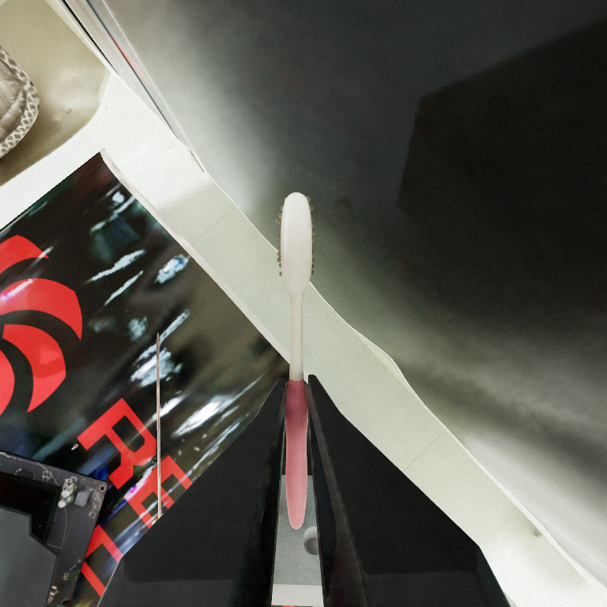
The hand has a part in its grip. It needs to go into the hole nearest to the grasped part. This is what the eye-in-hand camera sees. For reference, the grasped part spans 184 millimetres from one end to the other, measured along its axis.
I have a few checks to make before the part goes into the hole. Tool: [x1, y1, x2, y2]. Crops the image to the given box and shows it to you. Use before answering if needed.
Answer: [240, 470, 350, 580]
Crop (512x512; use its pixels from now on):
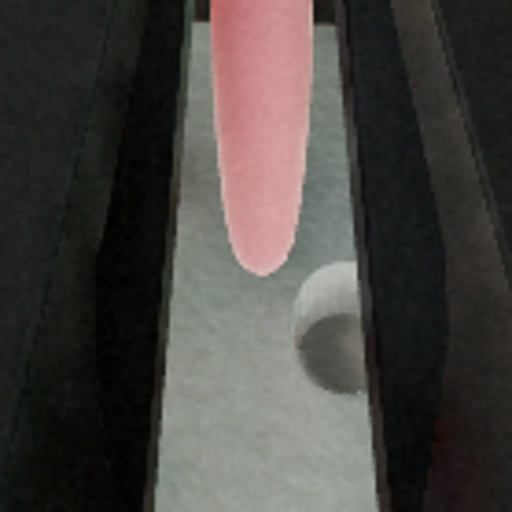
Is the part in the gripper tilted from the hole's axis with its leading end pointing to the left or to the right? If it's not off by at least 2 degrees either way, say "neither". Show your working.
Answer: Leading end at (262, 263)
30 mm back along its center line: (261, 114)
If it were straight, that would be at (259, 108)
The difference has a component of 2.5 px to the right
At about 8.26 px/mm, that's 2.5 / 8.26 = 0.3 mm
Its rear end leans asin(0.3 / 30) = 1° that way, so its leading end points to the left
So: neither
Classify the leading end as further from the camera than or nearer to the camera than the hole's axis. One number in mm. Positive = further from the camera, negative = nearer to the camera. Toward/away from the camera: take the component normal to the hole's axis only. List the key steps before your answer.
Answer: Leading end at (262, 263), hole at (348, 325)
Gap along the axis ≈ 7.4 mm
Pushed straight in, it lands at (262, 298)
Its miss has a component of 26.0 px further from the camera
Scale that way ≈ 9.75 px/mm
Offset = 26.0 / 9.75 = 2.7 mm
So: +2.7
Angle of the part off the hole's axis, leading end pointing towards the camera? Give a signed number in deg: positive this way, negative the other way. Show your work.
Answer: If it were straight, the part would be seen about 27° from end-on
It's seen about 26° from end-on
Its rear end leans 27 - 26 = 1° nearer to the camera, so its leading end points further from the camera
So: -1
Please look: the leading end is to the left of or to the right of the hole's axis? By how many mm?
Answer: 11.3 mm left
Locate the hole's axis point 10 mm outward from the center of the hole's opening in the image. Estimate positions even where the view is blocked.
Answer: (349, 277)
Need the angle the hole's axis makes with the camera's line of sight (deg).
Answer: 25
